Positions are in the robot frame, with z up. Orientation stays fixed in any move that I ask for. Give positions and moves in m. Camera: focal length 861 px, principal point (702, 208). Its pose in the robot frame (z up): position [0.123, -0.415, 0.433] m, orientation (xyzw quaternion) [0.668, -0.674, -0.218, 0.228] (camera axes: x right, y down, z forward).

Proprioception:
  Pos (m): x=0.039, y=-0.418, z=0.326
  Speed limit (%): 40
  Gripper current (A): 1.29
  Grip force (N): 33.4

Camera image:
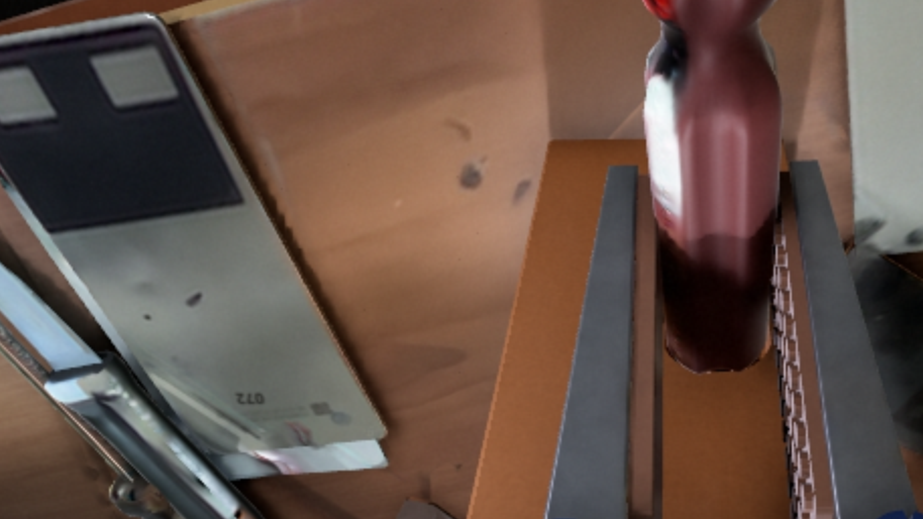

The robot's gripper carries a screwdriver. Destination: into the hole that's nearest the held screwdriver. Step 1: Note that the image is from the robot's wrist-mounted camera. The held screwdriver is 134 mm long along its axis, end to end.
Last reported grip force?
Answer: 33.4 N
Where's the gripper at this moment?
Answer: x=0.039, y=-0.418, z=0.326
